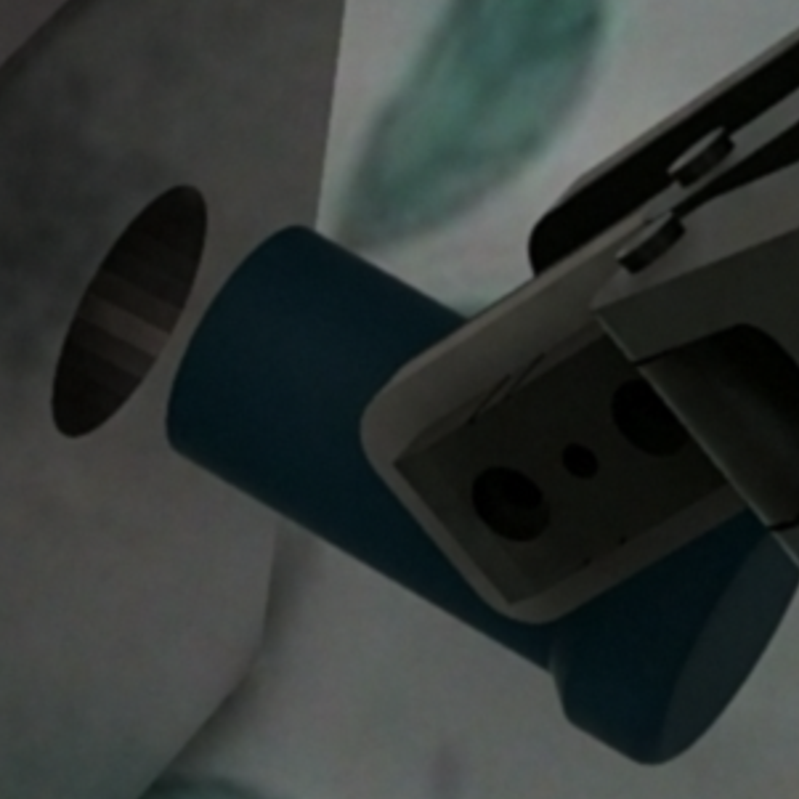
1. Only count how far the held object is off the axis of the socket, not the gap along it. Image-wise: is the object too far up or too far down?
Too far up

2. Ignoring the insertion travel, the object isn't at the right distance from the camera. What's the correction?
Bring it closer to the camera.

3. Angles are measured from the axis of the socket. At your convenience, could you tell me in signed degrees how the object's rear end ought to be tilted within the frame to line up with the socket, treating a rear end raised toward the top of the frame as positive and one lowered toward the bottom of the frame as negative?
+2.4°

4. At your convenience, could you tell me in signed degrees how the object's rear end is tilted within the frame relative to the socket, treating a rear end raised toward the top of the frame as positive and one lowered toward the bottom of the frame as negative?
-2.4°

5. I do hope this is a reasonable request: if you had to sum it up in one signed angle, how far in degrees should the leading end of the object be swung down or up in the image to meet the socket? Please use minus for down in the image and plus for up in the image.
-2.4°
